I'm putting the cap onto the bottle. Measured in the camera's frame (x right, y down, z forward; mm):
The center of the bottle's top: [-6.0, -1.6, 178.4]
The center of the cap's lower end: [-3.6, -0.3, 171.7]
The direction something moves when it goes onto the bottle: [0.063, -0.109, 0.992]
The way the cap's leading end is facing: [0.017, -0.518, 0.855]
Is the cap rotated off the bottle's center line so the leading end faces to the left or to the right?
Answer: Left
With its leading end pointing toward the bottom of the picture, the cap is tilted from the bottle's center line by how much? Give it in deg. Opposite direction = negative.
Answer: -25
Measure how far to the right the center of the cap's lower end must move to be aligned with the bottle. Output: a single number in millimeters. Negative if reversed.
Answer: -3
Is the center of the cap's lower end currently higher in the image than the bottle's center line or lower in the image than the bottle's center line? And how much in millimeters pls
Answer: 1 mm lower
